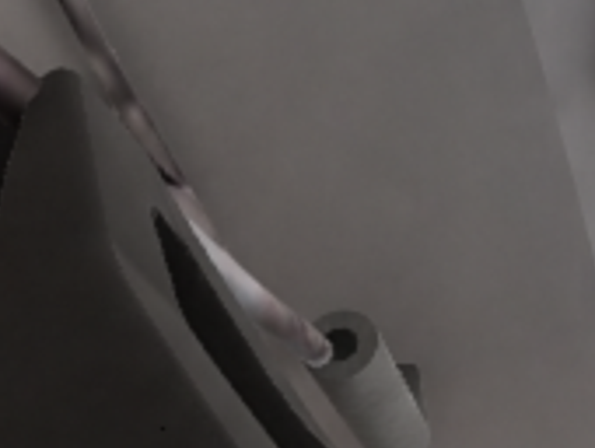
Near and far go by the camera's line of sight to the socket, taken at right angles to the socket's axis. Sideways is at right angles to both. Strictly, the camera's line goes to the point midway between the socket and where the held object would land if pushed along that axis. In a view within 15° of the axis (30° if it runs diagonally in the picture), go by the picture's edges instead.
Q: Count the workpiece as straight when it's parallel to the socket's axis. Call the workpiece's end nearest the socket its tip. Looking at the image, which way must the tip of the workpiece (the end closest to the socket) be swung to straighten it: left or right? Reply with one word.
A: left
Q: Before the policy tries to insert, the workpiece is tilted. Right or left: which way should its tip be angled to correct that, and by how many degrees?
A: Left, 8 degrees
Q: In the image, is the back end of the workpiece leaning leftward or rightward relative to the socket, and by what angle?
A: Leftward, 8°
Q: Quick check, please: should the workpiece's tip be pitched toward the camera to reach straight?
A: Yes
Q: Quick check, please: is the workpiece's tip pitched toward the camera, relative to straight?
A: No
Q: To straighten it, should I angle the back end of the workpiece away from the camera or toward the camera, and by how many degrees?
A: Away from the camera, 10 degrees
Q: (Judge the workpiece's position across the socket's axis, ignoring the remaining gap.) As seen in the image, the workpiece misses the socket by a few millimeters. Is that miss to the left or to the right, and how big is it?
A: To the left, 3.5 mm
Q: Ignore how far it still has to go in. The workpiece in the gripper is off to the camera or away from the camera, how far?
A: To the camera, 1.6 mm.
